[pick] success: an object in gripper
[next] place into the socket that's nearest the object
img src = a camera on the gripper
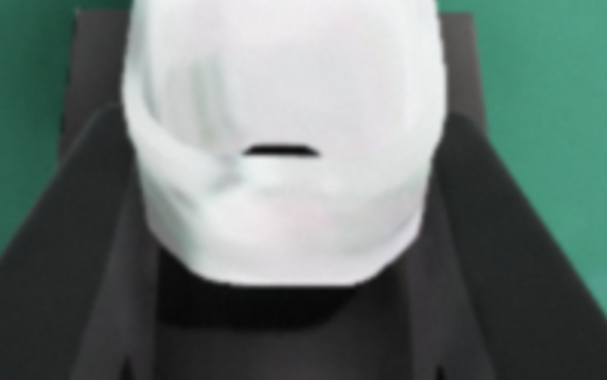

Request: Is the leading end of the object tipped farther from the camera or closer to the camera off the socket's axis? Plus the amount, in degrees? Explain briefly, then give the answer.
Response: If it were straight, the object would be seen about 23° from end-on
It's seen about 33° from end-on
Its rear end leans 33 - 23 = 10° farther from the camera, so its leading end points closer to the camera
Answer: 10 degrees closer
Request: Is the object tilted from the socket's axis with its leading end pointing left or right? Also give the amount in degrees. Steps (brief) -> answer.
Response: Leading end at x=281, y=183
10 mm back along its center line: x=282, y=100
If it were straight, that would be at x=282, y=122
The difference has a component of 0.8 px right
At about 15.04 px/mm, that's 0.8 / 15.04 = 0.1 mm
Its rear end leans asin(0.1 / 10) = 1° that way, so its leading end points left
Answer: 1 degree left
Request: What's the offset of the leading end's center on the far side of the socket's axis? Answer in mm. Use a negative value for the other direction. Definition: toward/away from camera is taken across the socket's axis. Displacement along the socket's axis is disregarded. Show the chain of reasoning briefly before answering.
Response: Leading end at x=281, y=183, socket at x=239, y=203
Gap along the axis ≈ 10.9 mm
Pushed straight in, it lands at x=281, y=237
Its miss has a component of 34.4 px closer to the camera
Scale that way ≈ 11.89 px/mm
Offset = 34.4 / 11.89 = 2.9 mm
Answer: -2.9
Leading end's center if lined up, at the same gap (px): x=236, y=147
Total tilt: 10 degrees
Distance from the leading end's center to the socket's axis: 4.4 mm
